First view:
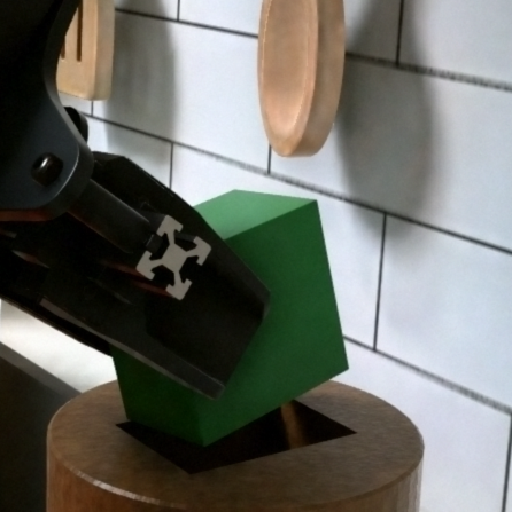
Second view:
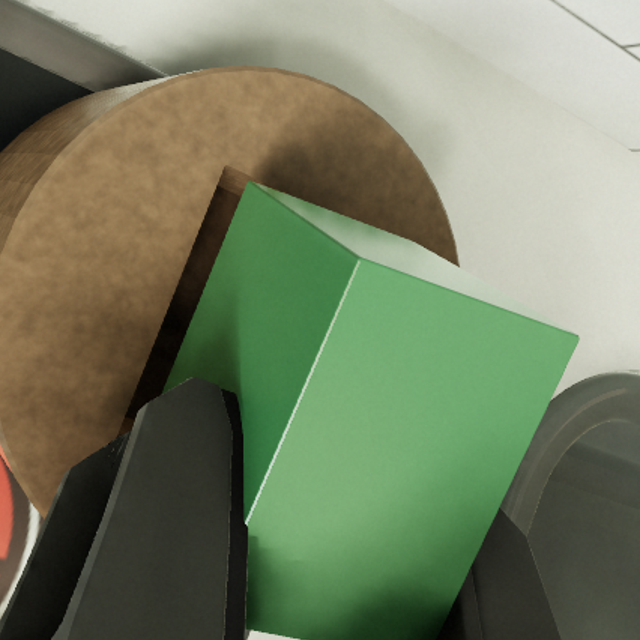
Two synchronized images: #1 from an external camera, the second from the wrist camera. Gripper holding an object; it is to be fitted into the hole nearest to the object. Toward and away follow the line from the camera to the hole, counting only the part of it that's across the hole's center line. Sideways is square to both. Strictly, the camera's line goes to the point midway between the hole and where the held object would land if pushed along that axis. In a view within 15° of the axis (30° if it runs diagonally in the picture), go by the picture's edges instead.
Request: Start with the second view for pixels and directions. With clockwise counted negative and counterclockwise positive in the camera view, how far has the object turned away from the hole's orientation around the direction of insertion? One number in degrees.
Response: +4°

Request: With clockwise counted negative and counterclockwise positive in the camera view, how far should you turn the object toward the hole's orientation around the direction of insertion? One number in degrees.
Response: -4°

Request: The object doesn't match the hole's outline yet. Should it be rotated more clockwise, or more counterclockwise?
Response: It should be rotated more clockwise.

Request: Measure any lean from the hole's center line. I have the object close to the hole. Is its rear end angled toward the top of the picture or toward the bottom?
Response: Bottom

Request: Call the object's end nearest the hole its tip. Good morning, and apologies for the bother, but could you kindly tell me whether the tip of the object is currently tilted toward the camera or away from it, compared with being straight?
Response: Away

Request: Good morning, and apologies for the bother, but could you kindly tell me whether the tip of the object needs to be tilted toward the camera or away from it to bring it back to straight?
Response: Toward
